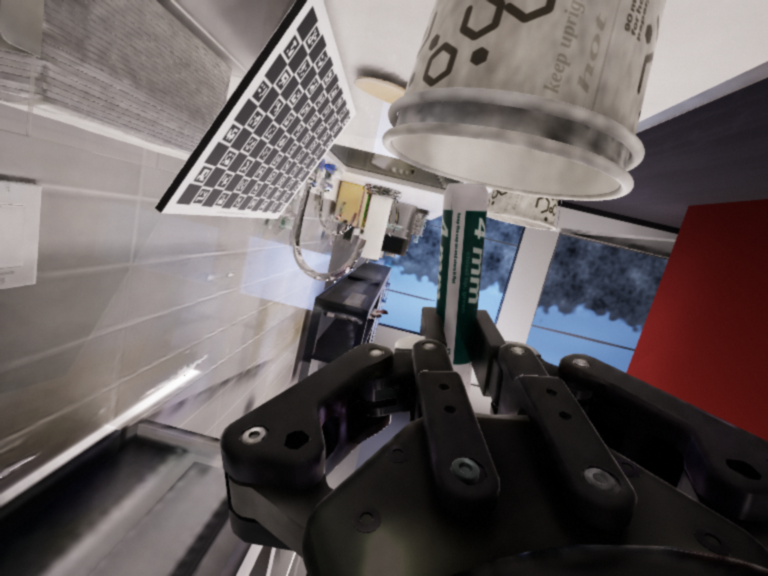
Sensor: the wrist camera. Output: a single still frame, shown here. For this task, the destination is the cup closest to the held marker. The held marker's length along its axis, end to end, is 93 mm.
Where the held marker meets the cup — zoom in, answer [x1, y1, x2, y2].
[300, 40, 730, 470]
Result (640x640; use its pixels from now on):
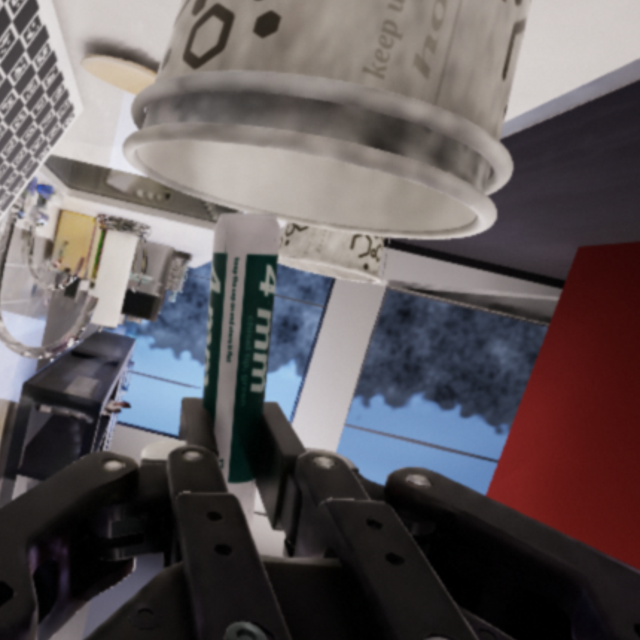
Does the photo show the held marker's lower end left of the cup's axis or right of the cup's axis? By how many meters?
0.0095 m left
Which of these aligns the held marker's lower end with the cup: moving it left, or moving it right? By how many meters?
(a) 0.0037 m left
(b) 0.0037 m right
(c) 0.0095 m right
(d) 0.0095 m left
c
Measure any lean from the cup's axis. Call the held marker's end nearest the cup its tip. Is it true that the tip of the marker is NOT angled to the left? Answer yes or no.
no
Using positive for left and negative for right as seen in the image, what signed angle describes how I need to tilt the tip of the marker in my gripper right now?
-10°
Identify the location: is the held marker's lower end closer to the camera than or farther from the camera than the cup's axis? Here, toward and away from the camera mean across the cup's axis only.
Farther
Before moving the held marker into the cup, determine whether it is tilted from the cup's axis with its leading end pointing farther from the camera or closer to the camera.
Closer
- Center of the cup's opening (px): [291, 195]
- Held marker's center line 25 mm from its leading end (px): [240, 306]
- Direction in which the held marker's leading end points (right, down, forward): [0.03, -0.97, -0.22]
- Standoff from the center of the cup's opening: 0.0060 m
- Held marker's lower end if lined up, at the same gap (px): [284, 219]
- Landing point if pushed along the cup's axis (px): [254, 192]
